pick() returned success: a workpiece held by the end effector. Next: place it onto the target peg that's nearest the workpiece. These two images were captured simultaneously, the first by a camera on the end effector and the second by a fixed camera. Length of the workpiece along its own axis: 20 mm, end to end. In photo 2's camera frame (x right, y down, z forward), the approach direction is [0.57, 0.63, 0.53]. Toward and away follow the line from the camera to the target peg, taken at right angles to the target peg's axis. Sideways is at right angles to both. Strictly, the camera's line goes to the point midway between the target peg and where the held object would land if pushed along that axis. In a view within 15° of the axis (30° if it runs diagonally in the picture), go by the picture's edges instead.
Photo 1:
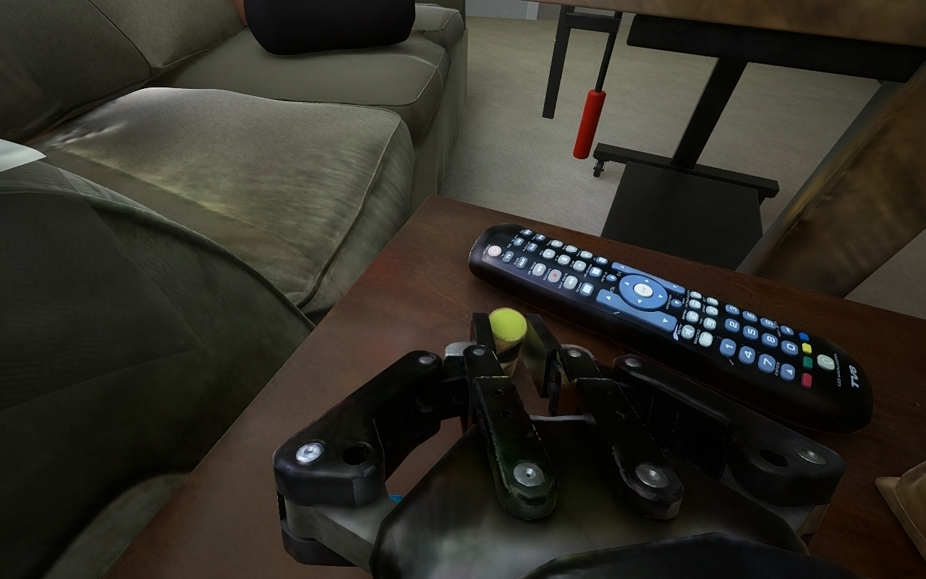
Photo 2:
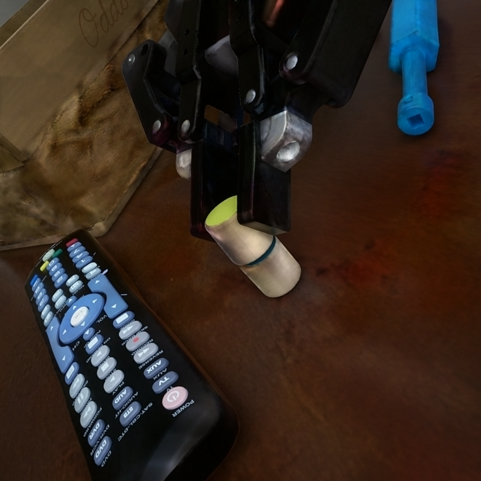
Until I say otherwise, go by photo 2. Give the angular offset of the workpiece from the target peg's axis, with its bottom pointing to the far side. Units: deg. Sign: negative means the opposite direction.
-6

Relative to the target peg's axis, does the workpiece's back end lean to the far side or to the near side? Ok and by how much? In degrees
far side, 6 deg

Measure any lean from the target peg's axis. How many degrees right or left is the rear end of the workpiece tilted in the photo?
3° right.

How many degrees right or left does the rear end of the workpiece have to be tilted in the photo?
3° left.
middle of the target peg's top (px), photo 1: [501, 347]
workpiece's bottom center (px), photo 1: [501, 344]
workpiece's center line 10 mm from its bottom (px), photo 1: [504, 333]
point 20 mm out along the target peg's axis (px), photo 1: [506, 321]
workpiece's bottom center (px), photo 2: [253, 248]
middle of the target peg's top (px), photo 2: [255, 250]
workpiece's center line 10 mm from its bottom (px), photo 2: [238, 229]
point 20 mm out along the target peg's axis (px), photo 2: [225, 215]
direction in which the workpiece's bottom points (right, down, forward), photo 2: [0.55, 0.70, 0.44]
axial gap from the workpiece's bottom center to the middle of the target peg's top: 1.7 mm
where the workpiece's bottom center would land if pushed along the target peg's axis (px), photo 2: [255, 251]
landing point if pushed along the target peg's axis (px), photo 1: [500, 346]
